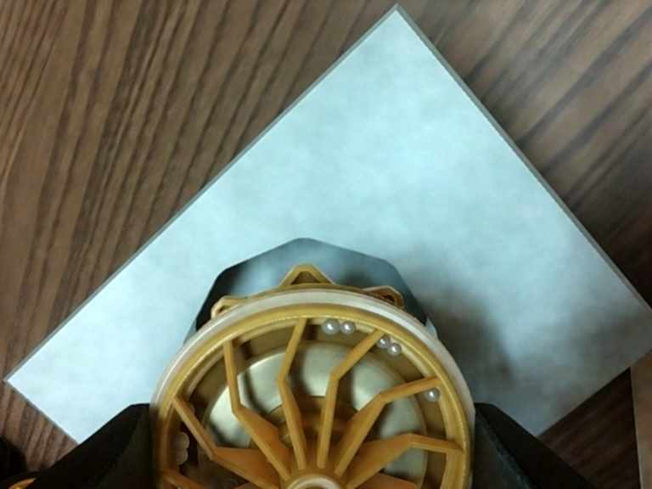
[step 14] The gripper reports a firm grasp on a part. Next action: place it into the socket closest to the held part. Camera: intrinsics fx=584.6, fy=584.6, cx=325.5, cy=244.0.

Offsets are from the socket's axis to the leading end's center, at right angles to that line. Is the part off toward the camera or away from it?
away
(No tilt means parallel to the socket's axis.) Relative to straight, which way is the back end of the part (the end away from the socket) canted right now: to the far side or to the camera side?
Camera side
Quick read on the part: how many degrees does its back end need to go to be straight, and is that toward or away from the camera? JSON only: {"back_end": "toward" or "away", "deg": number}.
{"back_end": "away", "deg": 5}
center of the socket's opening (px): (310, 362)
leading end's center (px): (312, 393)
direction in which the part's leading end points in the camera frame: [-0.02, -0.15, 0.99]
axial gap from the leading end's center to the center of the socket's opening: 7 mm
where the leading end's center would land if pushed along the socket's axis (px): (313, 376)
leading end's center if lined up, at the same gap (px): (310, 378)
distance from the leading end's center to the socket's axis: 3 mm
